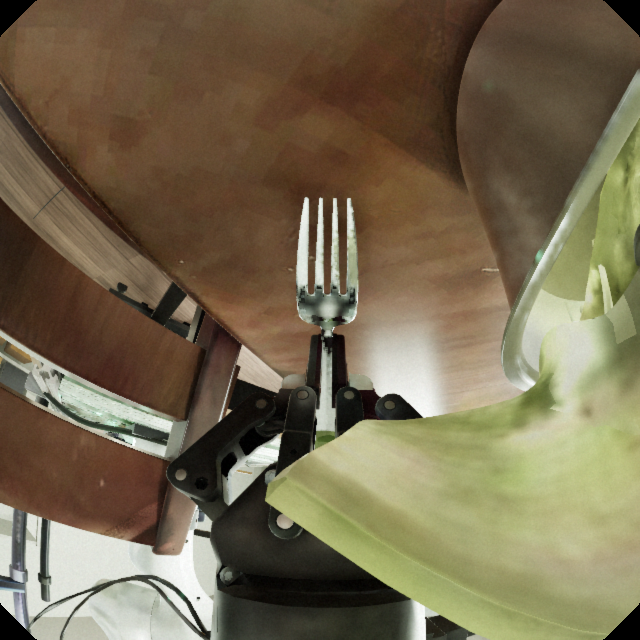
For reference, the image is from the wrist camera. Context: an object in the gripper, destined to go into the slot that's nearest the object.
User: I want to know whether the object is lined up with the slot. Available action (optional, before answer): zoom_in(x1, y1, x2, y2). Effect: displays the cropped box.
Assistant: zoom_in(280, 350, 380, 450)
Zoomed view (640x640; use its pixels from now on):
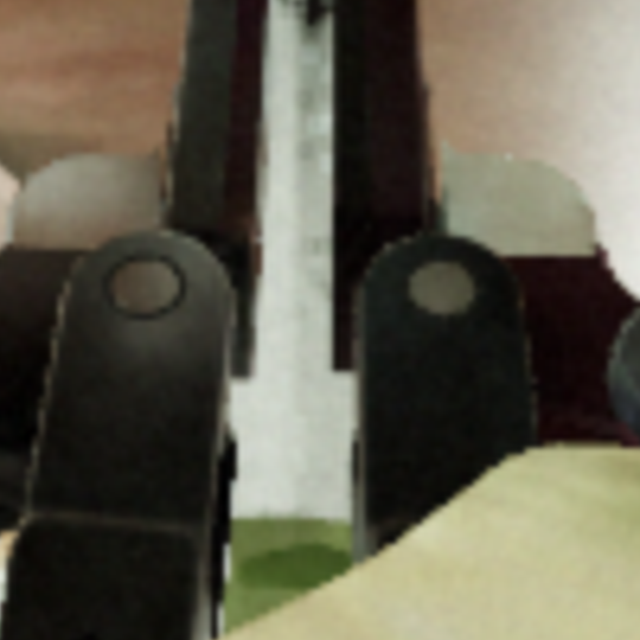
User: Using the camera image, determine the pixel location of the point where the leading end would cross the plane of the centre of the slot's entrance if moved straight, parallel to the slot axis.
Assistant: (287, 552)
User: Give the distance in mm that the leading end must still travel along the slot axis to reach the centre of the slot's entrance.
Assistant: Hard to tell from nearly end-on: probably 3 to 32 mm. A side view would settle it.
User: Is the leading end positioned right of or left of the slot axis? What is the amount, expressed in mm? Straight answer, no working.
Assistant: Left, 3.8 mm
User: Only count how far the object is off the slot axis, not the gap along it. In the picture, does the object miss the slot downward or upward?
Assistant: It misses upward in the picture.
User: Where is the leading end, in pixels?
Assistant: (291, 513)
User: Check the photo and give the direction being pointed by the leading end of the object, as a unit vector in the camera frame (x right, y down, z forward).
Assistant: [0.01, 0.74, 0.68]
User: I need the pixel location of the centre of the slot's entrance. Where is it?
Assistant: (313, 565)
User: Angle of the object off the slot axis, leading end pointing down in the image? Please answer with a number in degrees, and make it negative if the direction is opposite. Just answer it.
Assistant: +14.3
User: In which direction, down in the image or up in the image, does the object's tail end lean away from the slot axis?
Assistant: Up
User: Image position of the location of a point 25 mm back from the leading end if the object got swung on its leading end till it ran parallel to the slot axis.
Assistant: (295, 471)
